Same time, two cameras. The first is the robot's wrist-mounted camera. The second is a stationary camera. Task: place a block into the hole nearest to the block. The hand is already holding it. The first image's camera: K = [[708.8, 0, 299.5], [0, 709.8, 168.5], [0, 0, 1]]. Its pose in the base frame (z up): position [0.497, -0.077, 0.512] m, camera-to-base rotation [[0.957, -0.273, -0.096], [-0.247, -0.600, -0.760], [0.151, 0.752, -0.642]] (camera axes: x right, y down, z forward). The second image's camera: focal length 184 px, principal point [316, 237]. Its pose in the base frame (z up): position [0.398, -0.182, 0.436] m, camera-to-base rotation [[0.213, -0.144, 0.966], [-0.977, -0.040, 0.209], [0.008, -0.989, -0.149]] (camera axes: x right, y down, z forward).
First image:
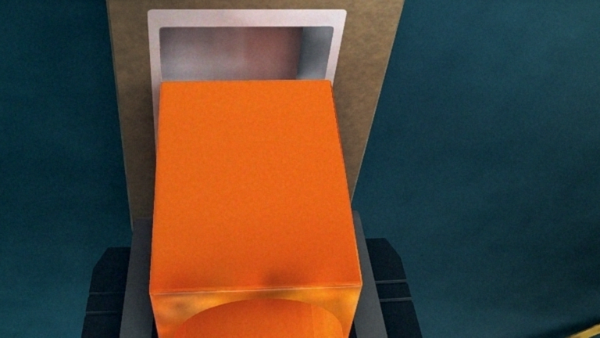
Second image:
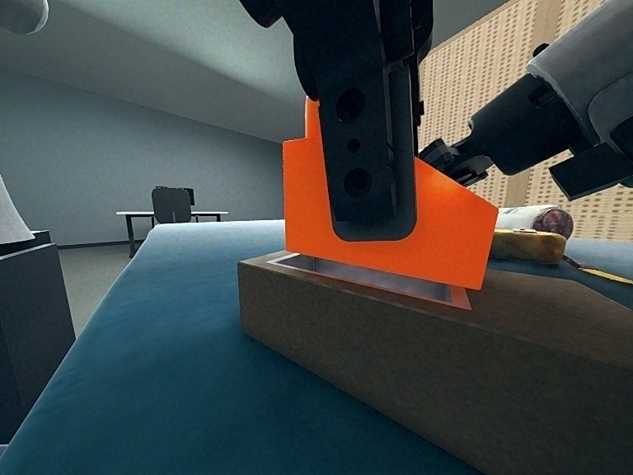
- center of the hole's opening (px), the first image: [240, 149]
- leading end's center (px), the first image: [246, 186]
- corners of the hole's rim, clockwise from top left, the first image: [158, 26], [334, 26], [296, 234], [168, 242]
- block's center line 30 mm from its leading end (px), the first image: [251, 319]
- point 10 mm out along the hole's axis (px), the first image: [244, 186]
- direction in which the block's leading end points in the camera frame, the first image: [-0.08, -0.78, 0.62]
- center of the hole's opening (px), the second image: [355, 266]
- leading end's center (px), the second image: [370, 254]
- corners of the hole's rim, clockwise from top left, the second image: [273, 262], [313, 250], [447, 270], [452, 303]
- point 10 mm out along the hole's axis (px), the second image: [356, 242]
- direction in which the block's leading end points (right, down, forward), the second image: [-0.01, 0.97, 0.23]
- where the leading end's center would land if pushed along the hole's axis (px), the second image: [369, 267]
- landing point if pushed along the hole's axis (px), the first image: [243, 166]
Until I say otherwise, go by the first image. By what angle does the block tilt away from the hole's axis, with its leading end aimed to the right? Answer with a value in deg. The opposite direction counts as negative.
+4
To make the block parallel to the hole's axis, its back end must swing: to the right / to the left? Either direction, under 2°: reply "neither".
right
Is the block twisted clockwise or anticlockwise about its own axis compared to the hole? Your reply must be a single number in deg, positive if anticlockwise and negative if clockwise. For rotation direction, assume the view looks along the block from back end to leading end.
+3
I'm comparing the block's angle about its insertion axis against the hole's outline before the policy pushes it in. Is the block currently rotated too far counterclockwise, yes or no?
Yes.
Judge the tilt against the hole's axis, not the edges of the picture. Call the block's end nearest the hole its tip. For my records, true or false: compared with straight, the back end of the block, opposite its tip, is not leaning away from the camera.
False
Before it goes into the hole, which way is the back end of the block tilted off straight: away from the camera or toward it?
The back end is tilted 2° away from the camera.
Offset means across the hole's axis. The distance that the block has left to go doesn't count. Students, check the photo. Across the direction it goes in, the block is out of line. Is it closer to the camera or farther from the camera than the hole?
Farther
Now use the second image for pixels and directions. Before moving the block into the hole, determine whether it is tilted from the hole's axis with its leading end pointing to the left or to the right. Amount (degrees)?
left, 1°
